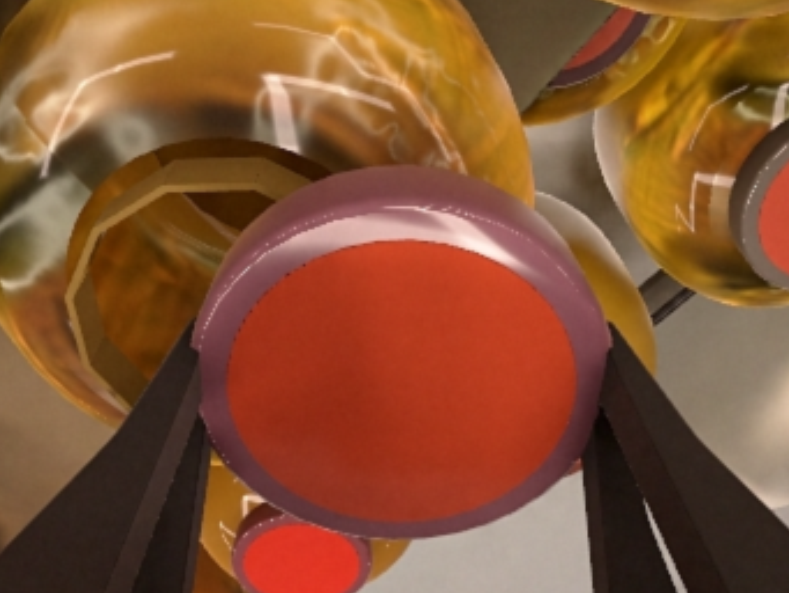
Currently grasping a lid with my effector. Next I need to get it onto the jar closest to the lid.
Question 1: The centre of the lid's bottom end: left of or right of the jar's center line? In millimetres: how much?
right, 32.2 mm
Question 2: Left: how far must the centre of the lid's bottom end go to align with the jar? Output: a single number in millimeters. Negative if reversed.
32.2
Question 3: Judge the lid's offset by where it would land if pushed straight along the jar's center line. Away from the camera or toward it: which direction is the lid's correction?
Away from the camera.
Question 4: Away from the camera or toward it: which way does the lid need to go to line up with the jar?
away
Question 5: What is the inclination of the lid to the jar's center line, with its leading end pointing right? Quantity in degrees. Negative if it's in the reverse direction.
0
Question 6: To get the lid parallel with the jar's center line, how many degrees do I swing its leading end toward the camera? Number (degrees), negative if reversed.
1
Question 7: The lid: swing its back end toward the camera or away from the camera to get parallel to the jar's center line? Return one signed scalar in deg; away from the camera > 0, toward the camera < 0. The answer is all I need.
1
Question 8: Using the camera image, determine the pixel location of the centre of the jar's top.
(230, 329)
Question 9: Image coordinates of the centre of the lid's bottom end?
(400, 348)
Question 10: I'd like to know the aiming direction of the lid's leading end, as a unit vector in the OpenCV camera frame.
[-0.02, -0.53, 0.85]
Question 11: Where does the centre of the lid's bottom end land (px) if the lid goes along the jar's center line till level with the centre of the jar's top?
(398, 325)
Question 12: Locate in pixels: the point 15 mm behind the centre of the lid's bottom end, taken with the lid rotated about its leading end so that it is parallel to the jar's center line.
(402, 397)
